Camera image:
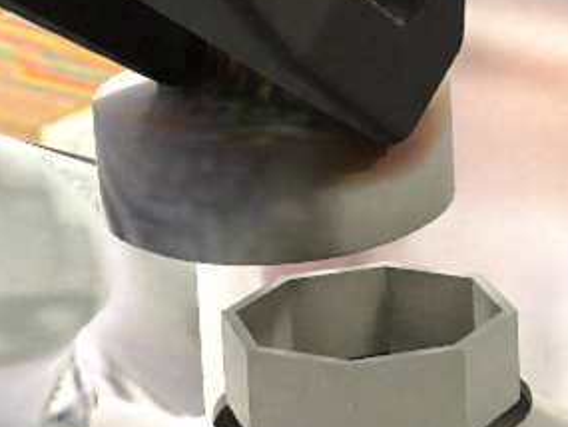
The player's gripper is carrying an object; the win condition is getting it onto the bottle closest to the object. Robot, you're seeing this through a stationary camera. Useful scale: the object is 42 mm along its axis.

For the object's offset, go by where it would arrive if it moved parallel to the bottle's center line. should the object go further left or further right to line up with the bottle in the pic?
further right
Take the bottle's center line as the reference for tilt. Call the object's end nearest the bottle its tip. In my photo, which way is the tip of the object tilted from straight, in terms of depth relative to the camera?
Away from the camera
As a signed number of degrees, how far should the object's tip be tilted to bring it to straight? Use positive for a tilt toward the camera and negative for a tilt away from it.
+1.6°
